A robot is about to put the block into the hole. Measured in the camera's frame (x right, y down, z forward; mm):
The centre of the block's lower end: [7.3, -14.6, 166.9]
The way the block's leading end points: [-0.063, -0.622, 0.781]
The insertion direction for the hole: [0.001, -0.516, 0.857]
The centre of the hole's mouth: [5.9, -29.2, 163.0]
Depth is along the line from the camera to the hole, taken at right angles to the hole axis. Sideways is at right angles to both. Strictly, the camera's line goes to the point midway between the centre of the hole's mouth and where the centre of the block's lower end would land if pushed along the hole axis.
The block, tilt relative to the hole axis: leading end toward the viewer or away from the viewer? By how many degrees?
toward, 8 deg
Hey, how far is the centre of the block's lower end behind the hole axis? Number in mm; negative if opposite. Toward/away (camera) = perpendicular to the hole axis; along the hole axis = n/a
14.6
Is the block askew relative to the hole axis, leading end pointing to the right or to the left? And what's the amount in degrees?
left, 3 deg
